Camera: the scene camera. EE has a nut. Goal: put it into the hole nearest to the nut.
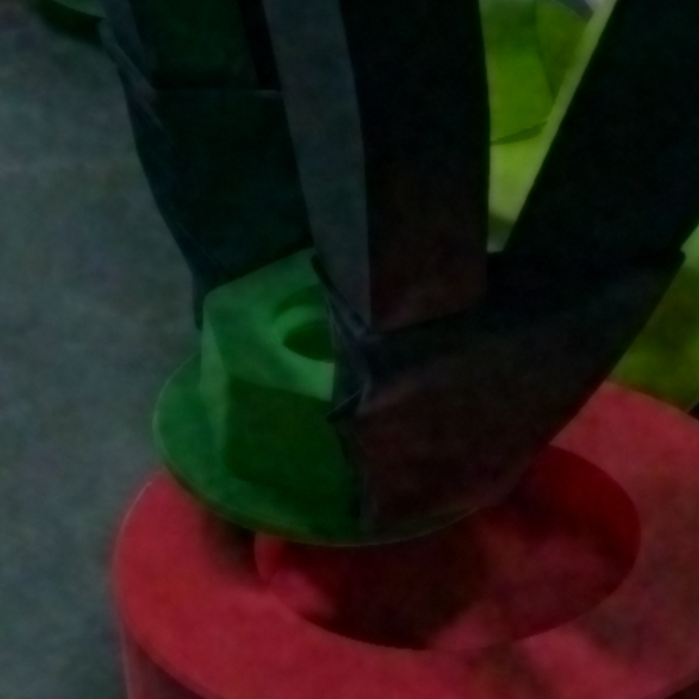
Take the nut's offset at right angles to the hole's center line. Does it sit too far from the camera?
Yes.
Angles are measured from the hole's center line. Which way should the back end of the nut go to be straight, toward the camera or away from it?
Away from the camera, by 5°.
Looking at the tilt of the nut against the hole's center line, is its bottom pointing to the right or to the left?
left
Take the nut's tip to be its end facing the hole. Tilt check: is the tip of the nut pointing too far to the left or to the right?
left
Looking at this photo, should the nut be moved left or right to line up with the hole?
It should be moved right.
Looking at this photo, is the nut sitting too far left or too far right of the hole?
It's sitting too far left.
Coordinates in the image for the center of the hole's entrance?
x=447, y=534
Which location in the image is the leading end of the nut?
x=334, y=437
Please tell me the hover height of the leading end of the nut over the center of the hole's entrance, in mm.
5
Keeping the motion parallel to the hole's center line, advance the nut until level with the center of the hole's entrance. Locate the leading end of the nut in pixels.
x=337, y=478
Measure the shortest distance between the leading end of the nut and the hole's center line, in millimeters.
15
